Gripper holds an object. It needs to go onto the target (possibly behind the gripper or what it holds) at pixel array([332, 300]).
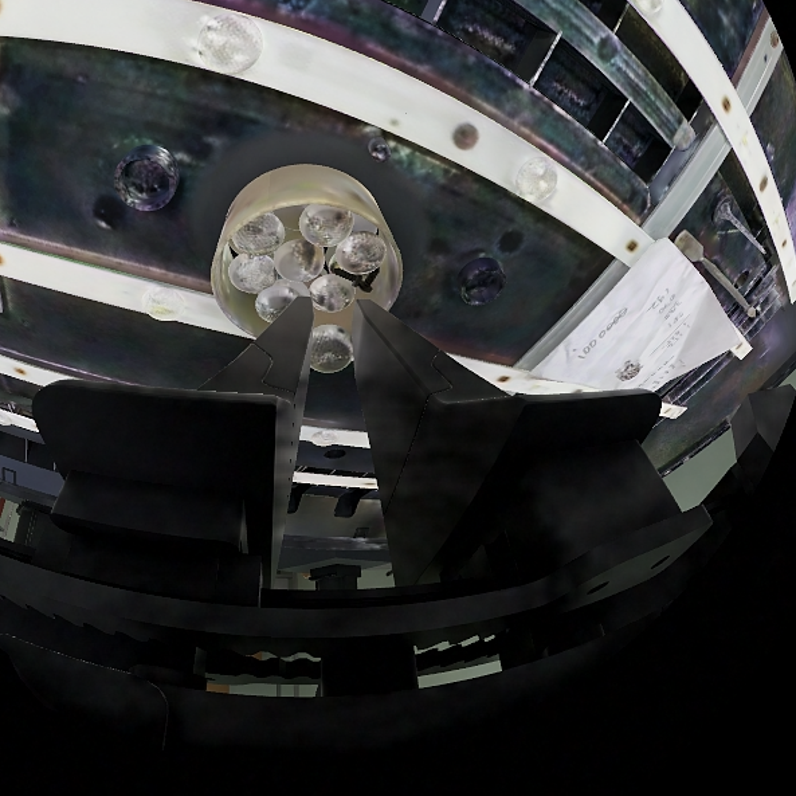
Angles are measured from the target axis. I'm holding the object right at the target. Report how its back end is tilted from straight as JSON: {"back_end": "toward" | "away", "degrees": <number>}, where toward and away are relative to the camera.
{"back_end": "toward", "degrees": 20}

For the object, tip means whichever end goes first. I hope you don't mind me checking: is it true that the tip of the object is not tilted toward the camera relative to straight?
Yes

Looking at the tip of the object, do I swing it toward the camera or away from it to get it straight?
Toward

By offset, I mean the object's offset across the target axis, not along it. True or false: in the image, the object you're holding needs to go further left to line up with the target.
False

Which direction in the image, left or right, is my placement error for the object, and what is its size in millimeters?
Left, 3.0 mm

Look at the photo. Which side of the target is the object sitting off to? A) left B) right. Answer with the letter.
A
